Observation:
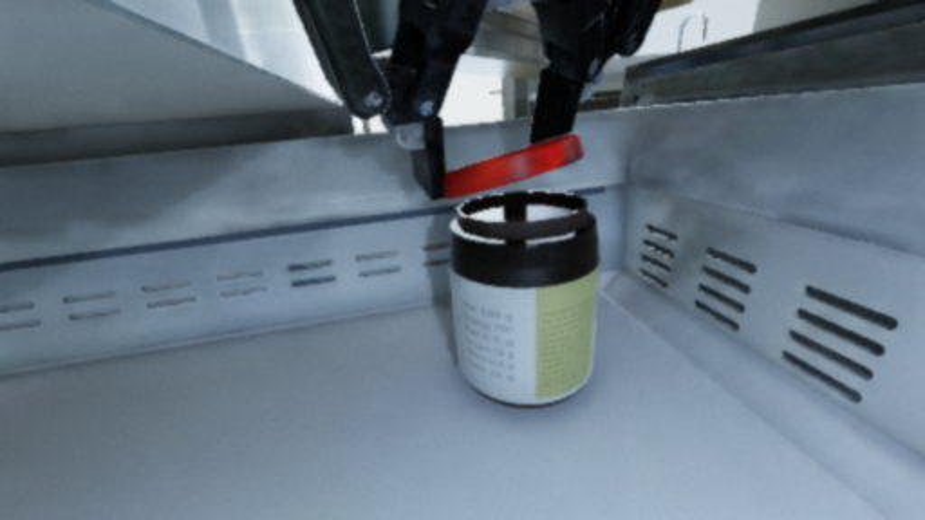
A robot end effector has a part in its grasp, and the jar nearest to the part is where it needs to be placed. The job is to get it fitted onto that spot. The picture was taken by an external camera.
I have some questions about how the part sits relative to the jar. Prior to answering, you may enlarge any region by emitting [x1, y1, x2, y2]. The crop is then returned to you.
[340, 90, 620, 370]
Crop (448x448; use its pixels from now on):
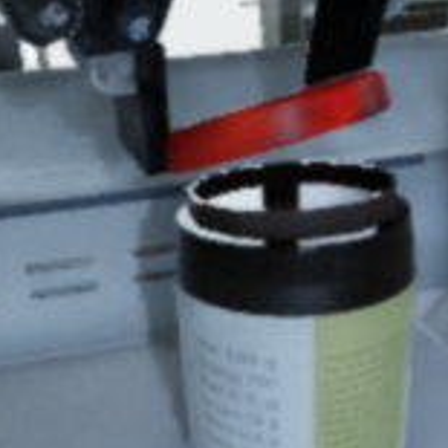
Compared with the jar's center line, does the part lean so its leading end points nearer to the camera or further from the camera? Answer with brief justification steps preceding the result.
If it were straight, the part would be seen about 81° from end-on
It's seen about 87° from end-on
Its top leans 87 - 81 = 6° further from the camera, so its leading end points nearer to the camera
So: Nearer
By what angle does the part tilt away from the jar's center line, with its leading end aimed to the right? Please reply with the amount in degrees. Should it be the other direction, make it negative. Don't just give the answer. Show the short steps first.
Leading end at (274, 140)
10 mm back along its center line: (265, 105)
If it were straight, that would be at (273, 104)
The difference has a component of 8.3 px to the left
At about 3.63 px/mm, that's 8.3 / 3.63 = 2.3 mm
Its top leans asin(2.3 / 10) = 13° that way, so its leading end points to the right
So: 13
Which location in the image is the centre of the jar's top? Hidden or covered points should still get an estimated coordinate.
(289, 181)
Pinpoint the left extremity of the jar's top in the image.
(187, 185)
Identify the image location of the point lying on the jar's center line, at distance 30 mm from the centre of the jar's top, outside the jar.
(287, 65)
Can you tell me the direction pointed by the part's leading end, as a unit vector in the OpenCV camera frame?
[0.29, 0.93, 0.24]
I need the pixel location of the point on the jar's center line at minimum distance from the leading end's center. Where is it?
(288, 144)
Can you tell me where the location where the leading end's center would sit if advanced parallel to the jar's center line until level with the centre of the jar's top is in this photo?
(275, 175)
